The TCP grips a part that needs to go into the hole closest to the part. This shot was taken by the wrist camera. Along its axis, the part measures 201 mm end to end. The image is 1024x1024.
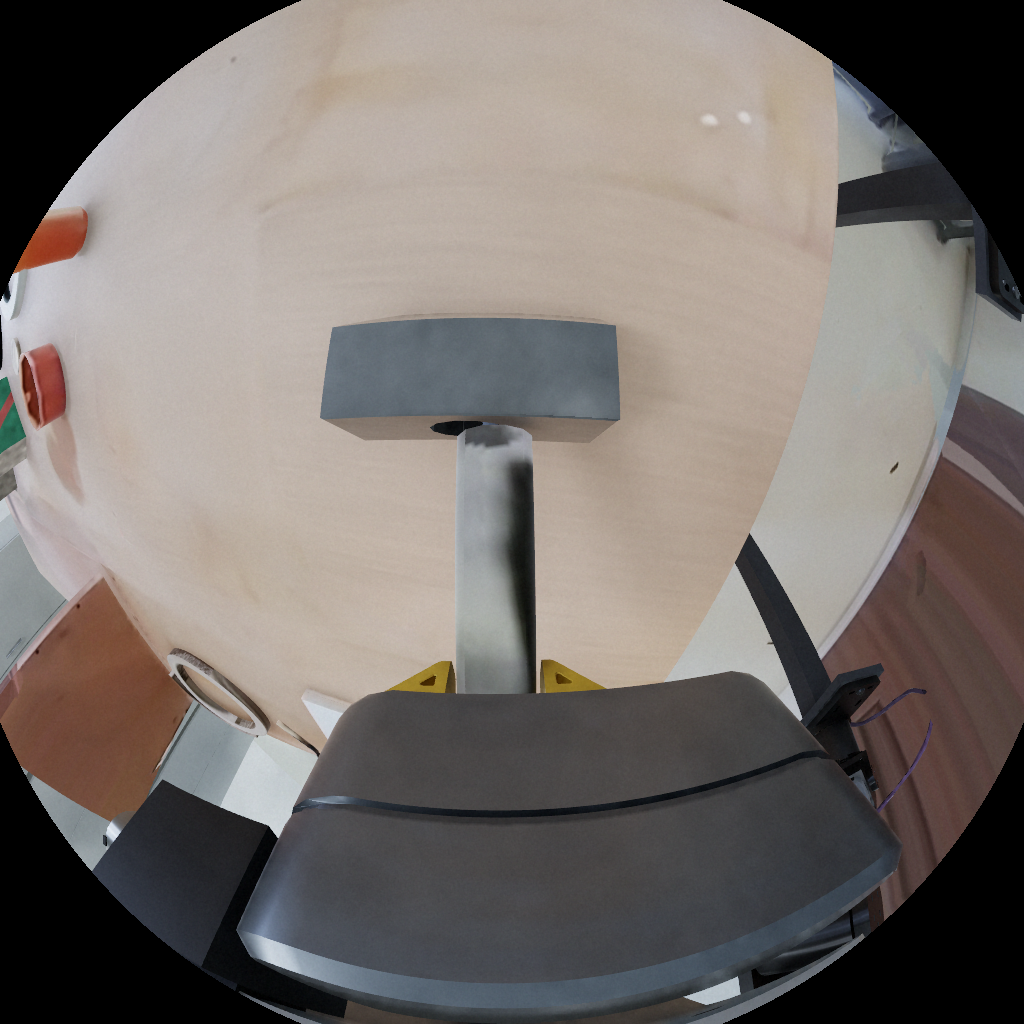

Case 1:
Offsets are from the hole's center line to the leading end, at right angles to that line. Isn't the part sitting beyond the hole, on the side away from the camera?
No

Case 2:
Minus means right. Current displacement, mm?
-9 mm

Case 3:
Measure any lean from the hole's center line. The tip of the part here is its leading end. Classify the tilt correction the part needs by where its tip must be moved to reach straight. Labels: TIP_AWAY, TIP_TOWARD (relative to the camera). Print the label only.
TIP_TOWARD

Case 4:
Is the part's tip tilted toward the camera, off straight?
No.
